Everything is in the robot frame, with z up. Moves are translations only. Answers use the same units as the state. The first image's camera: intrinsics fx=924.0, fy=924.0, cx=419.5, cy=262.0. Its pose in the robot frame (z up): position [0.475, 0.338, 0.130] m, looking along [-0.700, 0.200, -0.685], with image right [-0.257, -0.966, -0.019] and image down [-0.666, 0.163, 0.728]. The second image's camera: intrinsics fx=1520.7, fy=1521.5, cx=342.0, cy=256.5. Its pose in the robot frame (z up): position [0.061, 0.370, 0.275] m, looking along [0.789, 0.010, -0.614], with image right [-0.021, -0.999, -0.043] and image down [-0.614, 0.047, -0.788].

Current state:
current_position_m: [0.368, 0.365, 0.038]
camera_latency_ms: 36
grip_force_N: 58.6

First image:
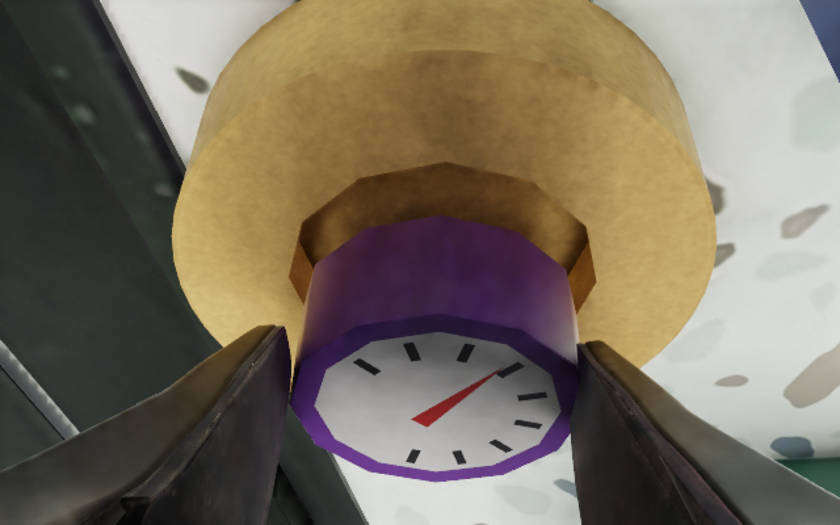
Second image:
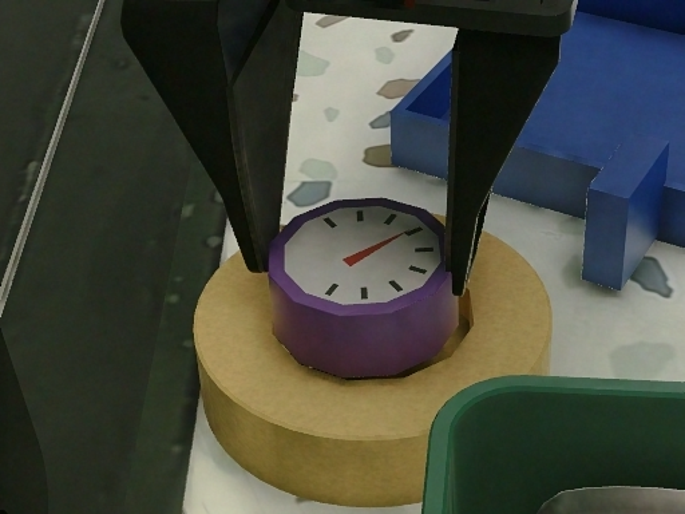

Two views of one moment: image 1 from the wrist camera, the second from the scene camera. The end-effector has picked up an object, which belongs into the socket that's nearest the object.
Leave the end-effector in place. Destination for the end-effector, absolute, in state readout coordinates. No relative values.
[0.368, 0.365, 0.038]
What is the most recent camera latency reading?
36 ms
